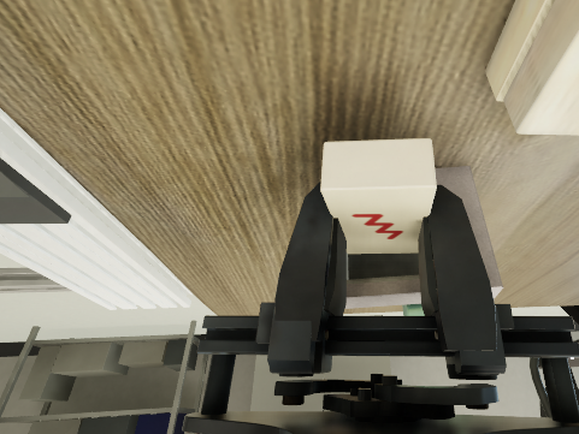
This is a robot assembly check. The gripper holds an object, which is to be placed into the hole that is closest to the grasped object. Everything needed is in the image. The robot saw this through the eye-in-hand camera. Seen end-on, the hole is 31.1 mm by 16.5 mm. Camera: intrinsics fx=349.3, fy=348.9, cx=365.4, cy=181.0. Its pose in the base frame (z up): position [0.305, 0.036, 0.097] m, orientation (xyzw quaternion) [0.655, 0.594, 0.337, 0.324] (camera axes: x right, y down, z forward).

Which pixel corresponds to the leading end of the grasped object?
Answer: [383, 236]
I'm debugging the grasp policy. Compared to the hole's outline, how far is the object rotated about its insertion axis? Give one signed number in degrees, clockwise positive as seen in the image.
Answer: 3.3°
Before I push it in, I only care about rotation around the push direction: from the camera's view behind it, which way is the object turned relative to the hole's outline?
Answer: Clockwise
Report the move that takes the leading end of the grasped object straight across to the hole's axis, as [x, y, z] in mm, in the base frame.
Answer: [0.0, -0.6, 7.7]
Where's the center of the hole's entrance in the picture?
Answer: [383, 257]
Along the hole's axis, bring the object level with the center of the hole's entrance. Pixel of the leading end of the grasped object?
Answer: [383, 239]
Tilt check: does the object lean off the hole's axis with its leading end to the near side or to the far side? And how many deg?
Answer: Far side, 7.3°
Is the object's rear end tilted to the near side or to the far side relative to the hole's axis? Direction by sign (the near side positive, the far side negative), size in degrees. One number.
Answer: 7.3
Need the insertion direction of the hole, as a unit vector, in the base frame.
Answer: [1.00, 0.00, 0.00]
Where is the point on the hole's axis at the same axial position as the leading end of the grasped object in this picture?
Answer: [383, 253]
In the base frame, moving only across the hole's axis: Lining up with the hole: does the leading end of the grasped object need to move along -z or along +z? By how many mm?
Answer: +z, 8 mm
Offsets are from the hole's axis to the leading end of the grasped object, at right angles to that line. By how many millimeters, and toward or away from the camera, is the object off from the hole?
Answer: 8 mm away from the camera.
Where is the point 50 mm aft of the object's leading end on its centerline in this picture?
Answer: [379, 180]
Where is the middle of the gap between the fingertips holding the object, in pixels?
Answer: [380, 200]
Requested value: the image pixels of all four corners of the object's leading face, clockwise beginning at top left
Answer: [347, 219], [418, 218], [420, 253], [346, 254]
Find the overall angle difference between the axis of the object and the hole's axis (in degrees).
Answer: 7.3°
